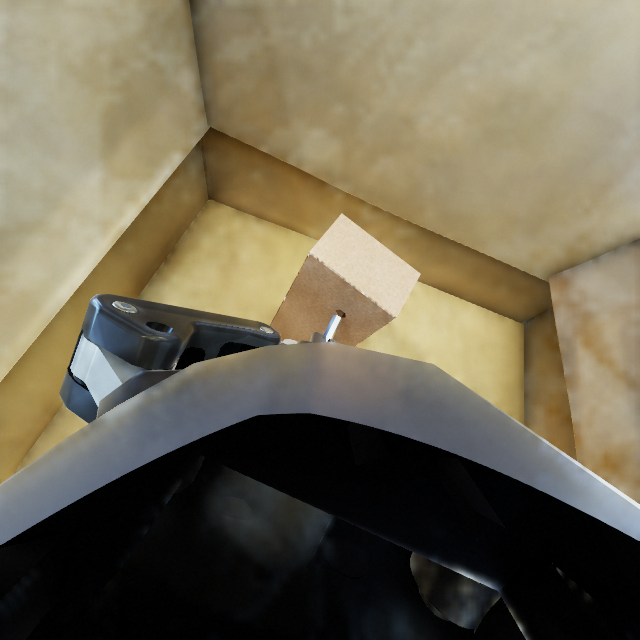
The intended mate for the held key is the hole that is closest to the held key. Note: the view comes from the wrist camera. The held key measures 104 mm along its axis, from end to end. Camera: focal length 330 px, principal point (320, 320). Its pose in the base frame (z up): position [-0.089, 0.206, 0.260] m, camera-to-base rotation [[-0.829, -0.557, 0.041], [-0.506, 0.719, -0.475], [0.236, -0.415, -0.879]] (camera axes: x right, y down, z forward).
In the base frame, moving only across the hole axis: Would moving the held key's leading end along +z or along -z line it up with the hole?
-z
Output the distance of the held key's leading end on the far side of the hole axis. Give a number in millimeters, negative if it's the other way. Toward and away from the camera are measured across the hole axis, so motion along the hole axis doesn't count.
-2
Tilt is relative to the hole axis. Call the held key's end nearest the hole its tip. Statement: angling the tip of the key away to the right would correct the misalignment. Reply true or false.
true
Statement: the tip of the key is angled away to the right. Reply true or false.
false
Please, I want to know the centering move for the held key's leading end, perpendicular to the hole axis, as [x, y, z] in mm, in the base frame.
[-0.2, 0.0, -1.6]
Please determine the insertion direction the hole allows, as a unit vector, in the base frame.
[0.00, -1.00, 0.00]
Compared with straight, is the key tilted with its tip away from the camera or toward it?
It's tilted with its tip toward the camera.
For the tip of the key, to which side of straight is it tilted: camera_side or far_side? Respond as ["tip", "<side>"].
["tip", "camera_side"]
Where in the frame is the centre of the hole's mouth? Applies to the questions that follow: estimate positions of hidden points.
(340, 313)
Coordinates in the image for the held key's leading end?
(337, 317)
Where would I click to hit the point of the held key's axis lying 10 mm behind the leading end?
(330, 332)
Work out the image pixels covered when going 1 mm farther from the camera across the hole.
0.9
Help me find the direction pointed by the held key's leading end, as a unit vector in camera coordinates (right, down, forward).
[0.43, -0.84, 0.35]
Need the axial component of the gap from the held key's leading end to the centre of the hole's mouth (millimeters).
4 mm
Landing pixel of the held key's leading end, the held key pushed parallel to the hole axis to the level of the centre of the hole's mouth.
(341, 312)
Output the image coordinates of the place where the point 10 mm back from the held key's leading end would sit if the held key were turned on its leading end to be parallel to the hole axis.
(328, 330)
